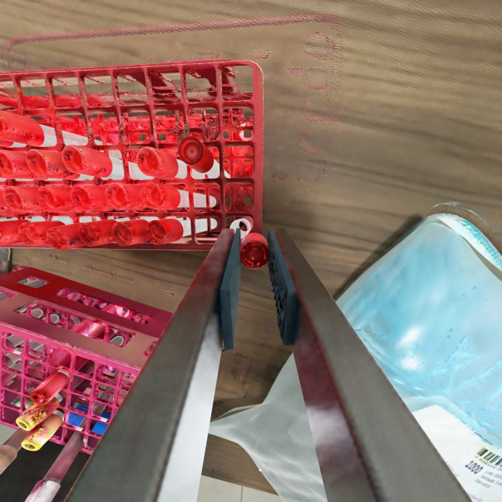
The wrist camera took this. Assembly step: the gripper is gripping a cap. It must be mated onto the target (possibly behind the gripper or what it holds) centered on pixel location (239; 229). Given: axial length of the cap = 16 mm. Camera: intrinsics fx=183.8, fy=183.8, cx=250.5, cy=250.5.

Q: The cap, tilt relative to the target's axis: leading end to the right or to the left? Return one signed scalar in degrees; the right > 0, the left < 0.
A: -4

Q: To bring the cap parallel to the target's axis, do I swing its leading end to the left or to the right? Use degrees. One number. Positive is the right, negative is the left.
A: 4

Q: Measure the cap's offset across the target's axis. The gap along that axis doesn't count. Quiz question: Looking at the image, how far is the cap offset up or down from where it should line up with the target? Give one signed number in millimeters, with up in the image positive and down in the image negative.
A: -8 mm

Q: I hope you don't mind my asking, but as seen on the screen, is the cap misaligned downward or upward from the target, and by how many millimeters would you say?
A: Downward, 8 mm

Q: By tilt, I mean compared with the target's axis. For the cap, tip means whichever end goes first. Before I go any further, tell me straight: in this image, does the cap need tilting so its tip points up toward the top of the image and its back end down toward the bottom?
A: No

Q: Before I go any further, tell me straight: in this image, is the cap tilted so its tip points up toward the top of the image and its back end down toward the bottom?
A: Yes
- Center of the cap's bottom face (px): [253, 245]
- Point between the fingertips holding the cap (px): [253, 246]
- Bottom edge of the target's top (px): [239, 238]
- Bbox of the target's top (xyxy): [229, 219, 249, 238]
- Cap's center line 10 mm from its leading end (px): [254, 251]

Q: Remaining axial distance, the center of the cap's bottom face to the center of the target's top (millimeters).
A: Unclear when looking along the axis: probably 2 to 14 mm. A look from the side would settle it.
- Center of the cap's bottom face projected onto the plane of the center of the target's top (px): [254, 243]
